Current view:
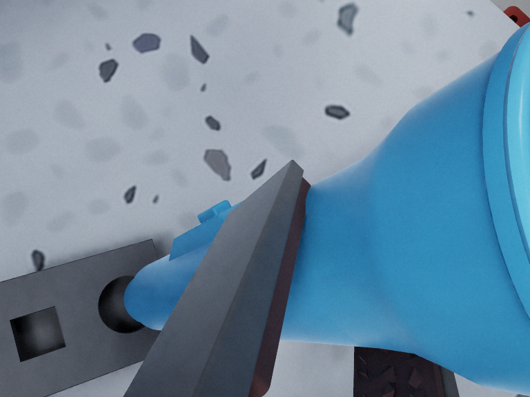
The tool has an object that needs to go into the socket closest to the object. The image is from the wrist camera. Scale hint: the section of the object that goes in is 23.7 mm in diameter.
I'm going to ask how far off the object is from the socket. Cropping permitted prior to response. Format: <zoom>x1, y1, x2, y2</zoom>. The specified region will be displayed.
<zoom>70, 227, 240, 397</zoom>
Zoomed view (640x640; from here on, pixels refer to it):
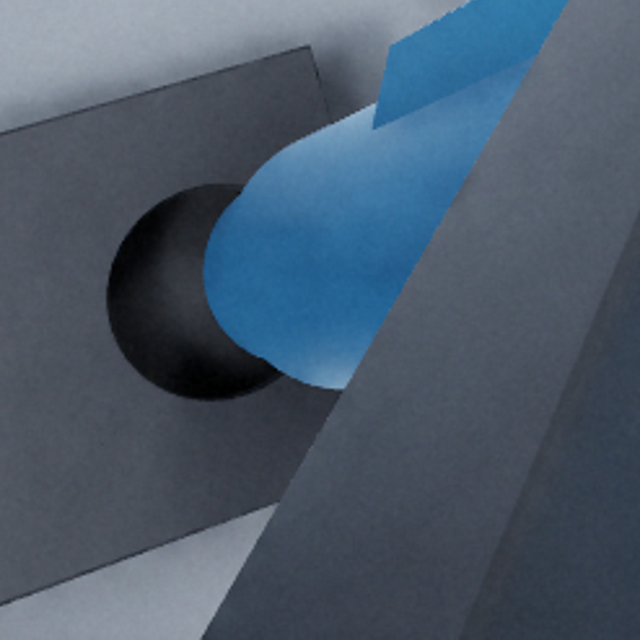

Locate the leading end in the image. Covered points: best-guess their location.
(293, 268)

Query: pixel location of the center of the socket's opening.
(218, 290)

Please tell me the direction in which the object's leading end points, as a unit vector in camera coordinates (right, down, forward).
[-0.49, 0.23, 0.84]

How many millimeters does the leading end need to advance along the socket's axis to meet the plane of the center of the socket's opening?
Can't tell exactly when looking along the axis: probably 0 to 23 mm. A side view would help.

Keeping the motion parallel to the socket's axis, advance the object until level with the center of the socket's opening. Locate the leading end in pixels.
(291, 269)

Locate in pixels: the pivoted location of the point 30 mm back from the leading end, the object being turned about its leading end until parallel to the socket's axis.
(318, 261)

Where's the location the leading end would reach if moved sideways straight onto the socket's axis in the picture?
(220, 290)

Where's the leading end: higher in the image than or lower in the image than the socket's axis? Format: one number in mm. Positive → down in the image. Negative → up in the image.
-2.6

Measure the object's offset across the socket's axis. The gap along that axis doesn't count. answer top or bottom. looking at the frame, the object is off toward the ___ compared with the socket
top

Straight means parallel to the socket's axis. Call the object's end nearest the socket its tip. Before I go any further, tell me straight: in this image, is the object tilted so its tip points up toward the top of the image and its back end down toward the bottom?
No

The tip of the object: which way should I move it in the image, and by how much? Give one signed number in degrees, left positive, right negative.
-11.4°
